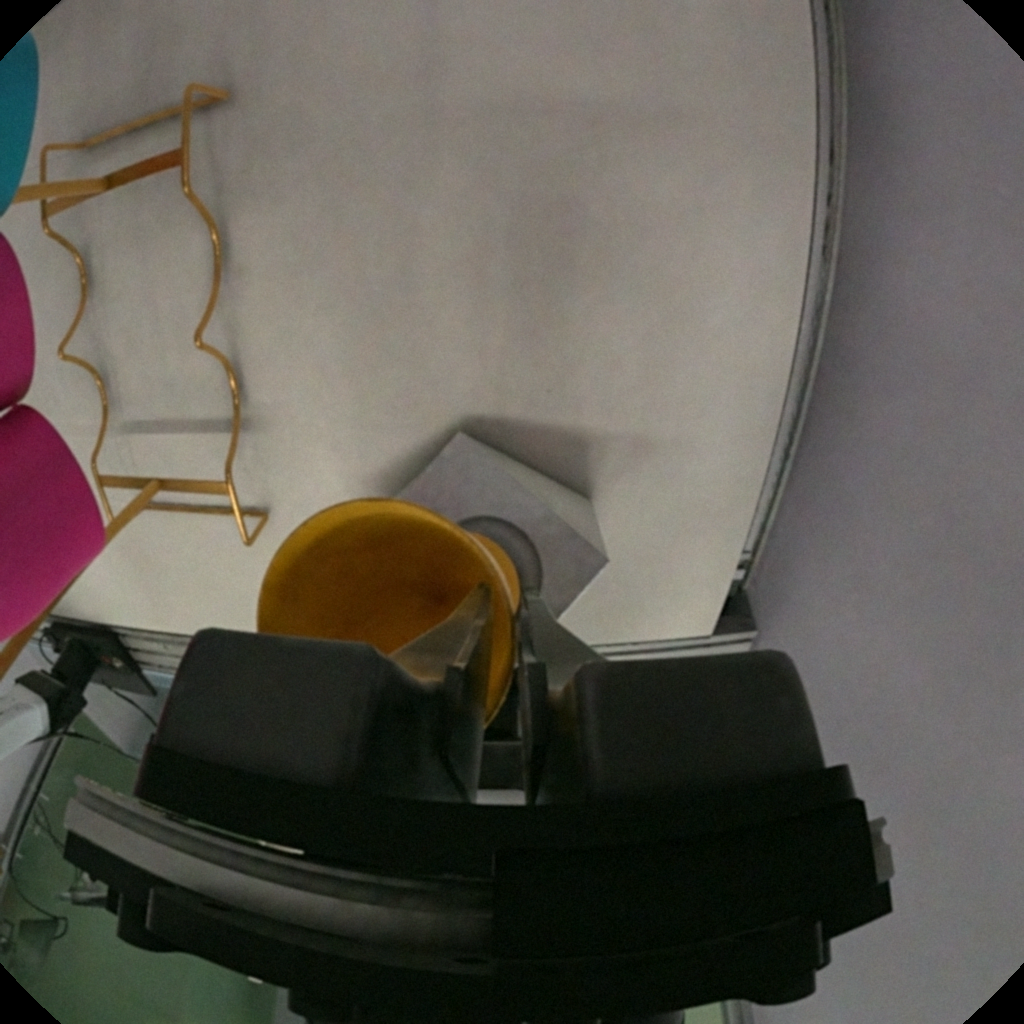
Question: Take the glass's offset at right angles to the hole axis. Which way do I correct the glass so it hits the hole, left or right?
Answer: right
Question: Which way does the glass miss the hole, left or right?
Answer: left
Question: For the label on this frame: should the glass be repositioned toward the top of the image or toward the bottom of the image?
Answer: Top
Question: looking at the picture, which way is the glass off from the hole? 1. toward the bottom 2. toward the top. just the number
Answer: 1
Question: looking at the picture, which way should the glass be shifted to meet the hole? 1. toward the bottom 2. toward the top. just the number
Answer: 2
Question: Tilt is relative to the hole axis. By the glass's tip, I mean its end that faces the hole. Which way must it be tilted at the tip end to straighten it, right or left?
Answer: right
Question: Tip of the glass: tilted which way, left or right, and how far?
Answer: 4° to the left
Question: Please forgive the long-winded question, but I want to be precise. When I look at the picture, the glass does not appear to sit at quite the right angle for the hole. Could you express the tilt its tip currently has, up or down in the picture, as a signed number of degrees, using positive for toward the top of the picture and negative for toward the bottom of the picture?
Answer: +2°
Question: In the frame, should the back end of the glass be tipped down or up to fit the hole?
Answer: up
